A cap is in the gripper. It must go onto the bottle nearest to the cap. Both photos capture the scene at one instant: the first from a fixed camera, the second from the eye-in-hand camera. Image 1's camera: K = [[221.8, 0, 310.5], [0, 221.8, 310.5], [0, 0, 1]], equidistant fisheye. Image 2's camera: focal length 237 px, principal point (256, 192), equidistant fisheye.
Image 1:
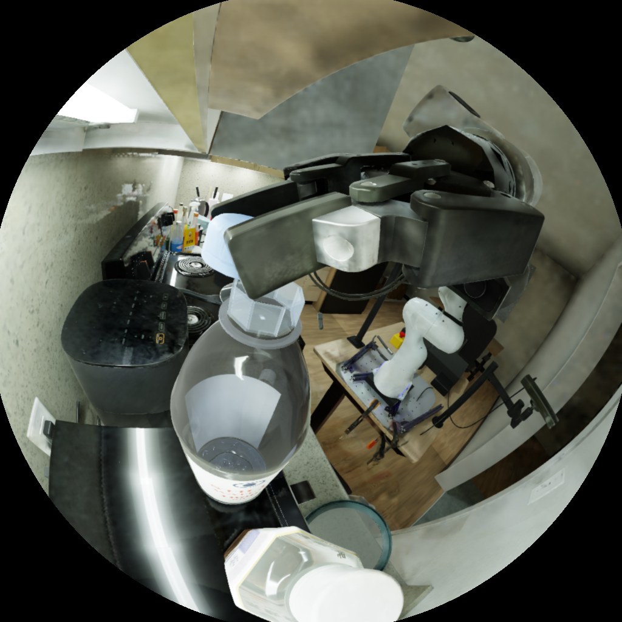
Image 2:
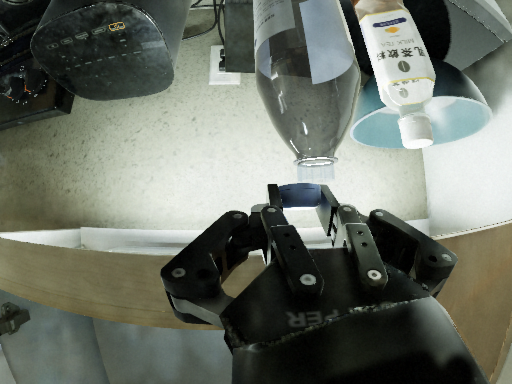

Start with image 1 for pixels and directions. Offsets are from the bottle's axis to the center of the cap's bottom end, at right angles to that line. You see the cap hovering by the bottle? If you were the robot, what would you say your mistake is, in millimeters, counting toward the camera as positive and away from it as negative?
-8 mm
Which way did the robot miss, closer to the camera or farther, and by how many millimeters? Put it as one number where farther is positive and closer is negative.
+8 mm
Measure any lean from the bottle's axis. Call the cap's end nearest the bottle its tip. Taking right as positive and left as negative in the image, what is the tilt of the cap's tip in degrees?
-4°
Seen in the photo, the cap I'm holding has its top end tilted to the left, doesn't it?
No
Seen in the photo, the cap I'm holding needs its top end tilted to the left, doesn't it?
Yes
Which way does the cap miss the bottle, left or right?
left
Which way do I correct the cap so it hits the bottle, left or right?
right
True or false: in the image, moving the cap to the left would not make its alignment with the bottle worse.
False
